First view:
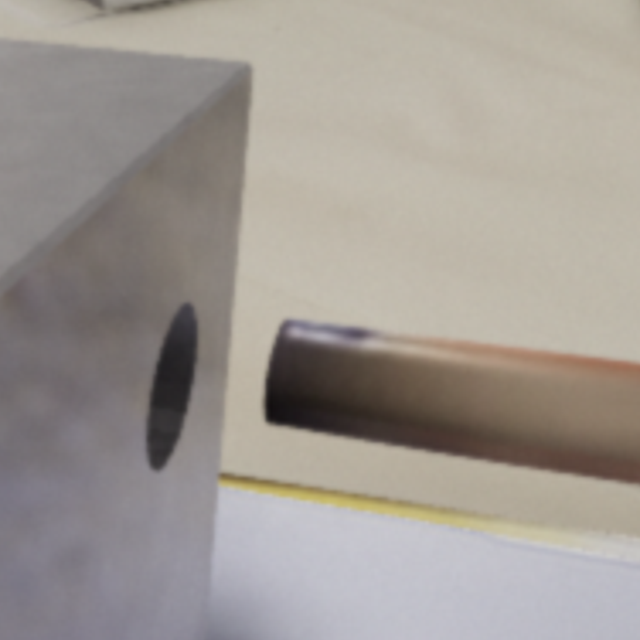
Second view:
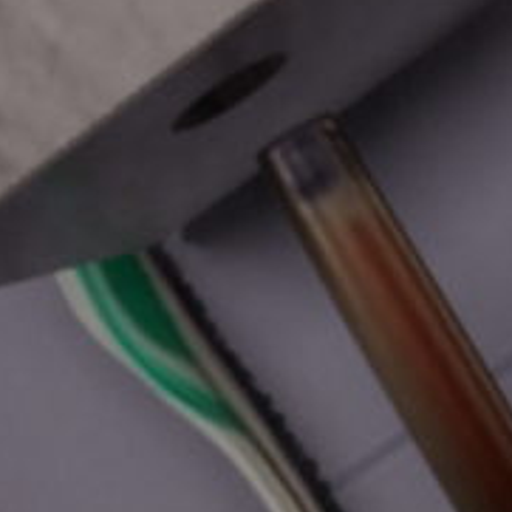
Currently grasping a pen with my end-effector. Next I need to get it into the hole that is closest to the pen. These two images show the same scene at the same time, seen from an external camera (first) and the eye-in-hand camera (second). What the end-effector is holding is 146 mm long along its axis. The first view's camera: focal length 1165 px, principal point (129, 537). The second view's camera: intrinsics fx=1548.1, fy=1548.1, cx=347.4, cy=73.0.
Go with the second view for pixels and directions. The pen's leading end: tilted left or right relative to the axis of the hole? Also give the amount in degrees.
Right, 2 deg
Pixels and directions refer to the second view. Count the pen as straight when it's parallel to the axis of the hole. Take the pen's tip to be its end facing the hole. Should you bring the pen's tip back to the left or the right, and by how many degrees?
The left, 2°
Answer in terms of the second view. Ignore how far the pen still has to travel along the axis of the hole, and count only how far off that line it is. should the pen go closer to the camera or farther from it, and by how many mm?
farther from the camera, 2.4 mm
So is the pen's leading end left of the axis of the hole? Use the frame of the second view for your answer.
No
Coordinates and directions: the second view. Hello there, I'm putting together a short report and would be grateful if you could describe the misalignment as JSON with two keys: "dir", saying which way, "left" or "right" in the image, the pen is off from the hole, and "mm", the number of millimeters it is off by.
{"dir": "right", "mm": 3.1}
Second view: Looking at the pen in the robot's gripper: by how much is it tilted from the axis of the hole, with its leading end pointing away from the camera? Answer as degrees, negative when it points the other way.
1
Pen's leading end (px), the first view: (276, 370)
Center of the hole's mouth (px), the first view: (173, 387)
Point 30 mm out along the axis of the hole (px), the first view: (549, 450)
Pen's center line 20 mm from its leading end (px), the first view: (526, 406)
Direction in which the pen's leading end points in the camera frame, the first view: [-0.94, -0.18, 0.27]
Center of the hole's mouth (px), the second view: (230, 93)
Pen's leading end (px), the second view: (292, 135)
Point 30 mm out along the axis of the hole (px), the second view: (384, 337)
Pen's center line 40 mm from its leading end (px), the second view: (497, 482)
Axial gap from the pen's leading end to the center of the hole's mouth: 7.8 mm
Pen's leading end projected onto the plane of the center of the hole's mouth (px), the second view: (252, 72)
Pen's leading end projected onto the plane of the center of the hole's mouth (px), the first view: (186, 356)
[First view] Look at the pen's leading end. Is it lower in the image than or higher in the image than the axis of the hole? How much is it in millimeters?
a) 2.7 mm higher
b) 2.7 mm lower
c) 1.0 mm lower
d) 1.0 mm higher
a
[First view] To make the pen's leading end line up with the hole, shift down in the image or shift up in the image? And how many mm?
Down, 2.7 mm
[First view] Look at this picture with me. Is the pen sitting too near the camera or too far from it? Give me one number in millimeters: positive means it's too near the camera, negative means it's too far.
-2.9 mm
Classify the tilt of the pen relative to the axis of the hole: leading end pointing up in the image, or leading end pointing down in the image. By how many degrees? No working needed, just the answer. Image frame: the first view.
Down, 1 deg
